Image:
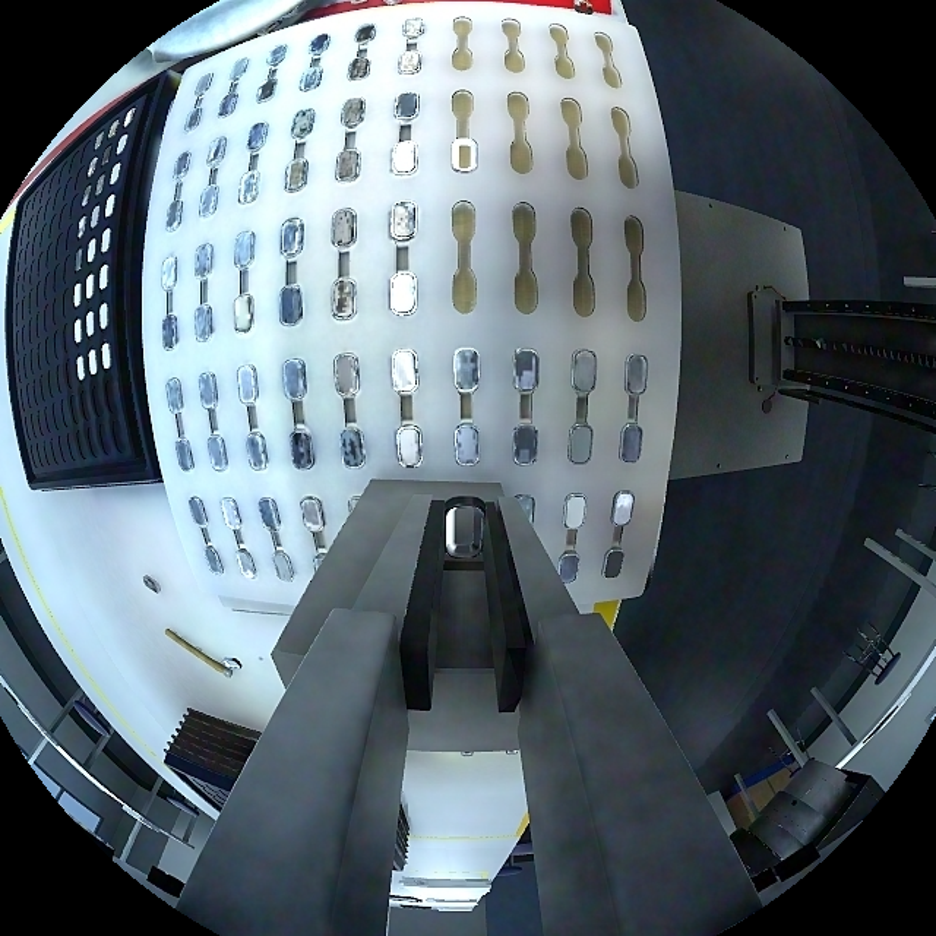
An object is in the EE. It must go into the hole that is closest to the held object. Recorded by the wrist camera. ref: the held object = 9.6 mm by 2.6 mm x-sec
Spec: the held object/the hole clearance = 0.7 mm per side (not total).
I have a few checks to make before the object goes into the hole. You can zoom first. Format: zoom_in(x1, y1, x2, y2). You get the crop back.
zoom_in(400, 460, 550, 610)
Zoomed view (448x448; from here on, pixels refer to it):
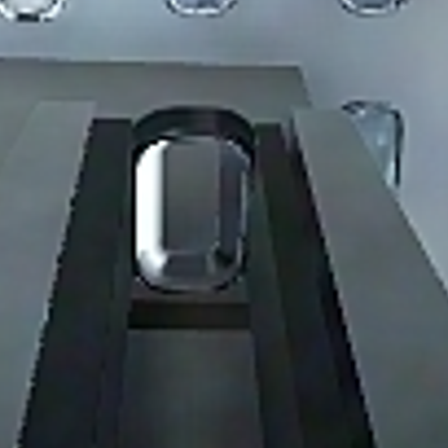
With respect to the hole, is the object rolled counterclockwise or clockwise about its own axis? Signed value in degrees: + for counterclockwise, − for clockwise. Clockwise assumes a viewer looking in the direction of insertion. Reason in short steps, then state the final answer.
Across its leading end, its midline runs from (134, 287) to (240, 286)
Matched to the hole, that would run from (134, 286) to (240, 287)
So it's rolled about 2° counterclockwise
=> 2
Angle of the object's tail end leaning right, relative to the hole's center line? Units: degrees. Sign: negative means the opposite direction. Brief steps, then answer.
Leading end at (188, 287)
10 mm back along its center line: (191, 183)
If it were straight, that would be at (192, 170)
The difference has a component of 0.5 px left
At about 13.99 px/mm, that's 0.5 / 13.99 = 0.0 mm
Its tail end leans asin(0.0 / 10) = 0° that way
=> 0
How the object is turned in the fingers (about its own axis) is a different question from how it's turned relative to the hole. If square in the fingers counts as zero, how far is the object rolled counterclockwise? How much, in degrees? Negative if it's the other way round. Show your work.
Across its leading end, its midline runs from (134, 287) to (240, 286)
Square in the fingers, that would run from (134, 285) to (241, 288)
So it's rolled about 3° counterclockwise
=> 3
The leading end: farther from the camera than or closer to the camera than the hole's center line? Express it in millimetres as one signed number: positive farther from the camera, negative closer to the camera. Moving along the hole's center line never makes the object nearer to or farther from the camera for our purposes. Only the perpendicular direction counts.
2.2
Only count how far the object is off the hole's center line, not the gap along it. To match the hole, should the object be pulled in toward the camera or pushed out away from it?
Pulled in
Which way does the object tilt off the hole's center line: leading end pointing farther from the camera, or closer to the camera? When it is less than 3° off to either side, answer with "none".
Farther
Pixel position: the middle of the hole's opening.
(185, 315)
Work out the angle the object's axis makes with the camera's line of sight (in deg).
47°
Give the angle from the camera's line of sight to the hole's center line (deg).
56°
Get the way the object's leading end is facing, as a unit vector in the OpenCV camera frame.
[-0.03, 0.88, 0.48]
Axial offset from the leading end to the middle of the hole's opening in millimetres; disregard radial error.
1.2 mm
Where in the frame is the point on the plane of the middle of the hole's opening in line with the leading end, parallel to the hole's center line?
(187, 300)
